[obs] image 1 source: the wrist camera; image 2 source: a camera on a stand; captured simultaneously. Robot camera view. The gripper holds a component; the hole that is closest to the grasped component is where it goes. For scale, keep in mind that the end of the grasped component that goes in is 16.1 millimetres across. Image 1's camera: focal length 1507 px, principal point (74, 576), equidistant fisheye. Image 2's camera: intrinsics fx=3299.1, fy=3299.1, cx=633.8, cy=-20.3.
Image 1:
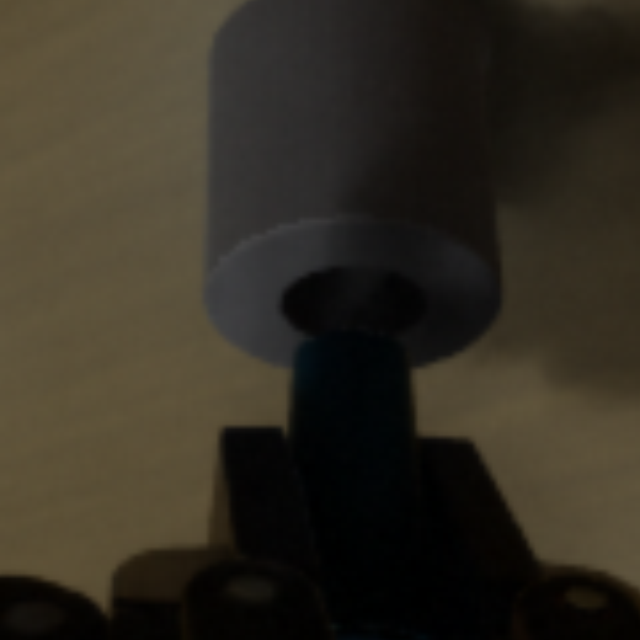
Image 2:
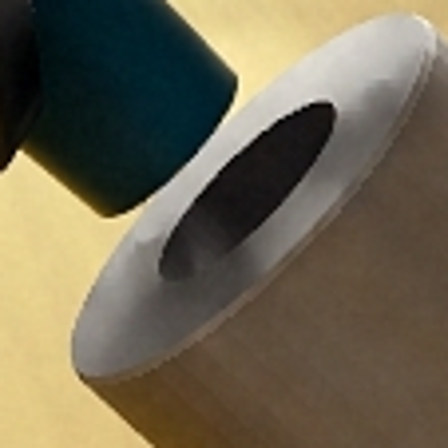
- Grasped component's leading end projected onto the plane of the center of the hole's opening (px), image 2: (227, 201)
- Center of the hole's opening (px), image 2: (246, 189)
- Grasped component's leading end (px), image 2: (171, 147)
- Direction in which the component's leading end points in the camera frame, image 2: [0.67, 0.68, 0.30]
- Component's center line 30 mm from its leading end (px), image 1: (352, 603)
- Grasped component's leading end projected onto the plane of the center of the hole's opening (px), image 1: (350, 314)
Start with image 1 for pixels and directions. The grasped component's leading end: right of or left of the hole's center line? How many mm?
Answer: 0 mm
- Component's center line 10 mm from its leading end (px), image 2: (69, 52)
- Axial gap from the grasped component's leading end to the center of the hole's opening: 6 mm
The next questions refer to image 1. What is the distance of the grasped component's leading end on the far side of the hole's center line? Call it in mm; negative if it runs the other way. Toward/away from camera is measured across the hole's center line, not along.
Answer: 2
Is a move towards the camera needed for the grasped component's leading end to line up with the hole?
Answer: Yes
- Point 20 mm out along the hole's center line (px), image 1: (356, 461)
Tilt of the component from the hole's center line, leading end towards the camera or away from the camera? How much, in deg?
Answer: Towards, 1°
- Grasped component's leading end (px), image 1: (351, 356)
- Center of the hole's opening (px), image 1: (353, 305)
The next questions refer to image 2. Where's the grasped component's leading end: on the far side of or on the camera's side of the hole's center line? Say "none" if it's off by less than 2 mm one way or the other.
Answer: none
